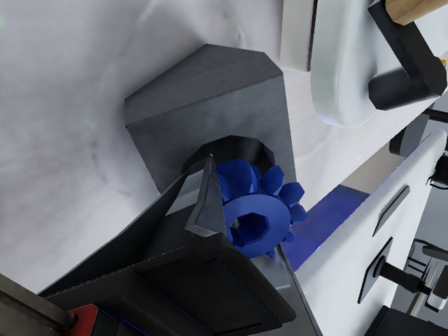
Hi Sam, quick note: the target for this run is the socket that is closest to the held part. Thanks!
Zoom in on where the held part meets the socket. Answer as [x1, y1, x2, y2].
[160, 80, 360, 280]
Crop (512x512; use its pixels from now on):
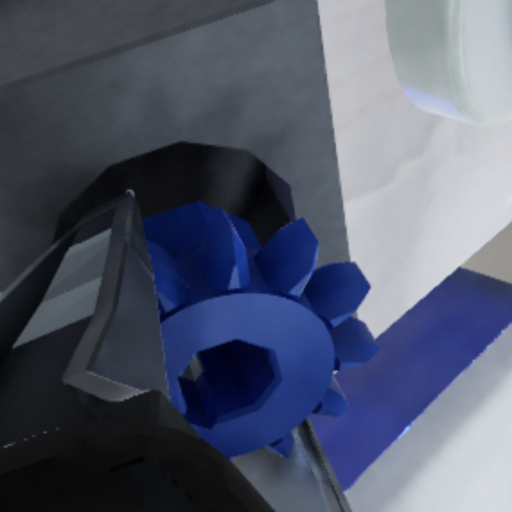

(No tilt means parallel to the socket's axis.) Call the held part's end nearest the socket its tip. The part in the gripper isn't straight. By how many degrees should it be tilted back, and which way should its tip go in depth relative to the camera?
5°, tip toward the camera

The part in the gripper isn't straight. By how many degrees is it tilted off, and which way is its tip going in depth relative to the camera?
5°, tip away from the camera
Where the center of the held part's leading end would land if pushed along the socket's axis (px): [181, 260]

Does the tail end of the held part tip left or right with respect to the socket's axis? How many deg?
0°
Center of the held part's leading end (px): [184, 267]
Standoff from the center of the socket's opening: 0.0020 m
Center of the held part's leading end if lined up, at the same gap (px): [178, 258]

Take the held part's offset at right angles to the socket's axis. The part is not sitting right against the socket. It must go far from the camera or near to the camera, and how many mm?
Near to the camera, by 2.5 mm.
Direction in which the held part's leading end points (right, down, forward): [-0.20, -0.54, 0.82]
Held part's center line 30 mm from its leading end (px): [228, 382]
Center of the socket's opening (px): [175, 251]
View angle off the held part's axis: 38°
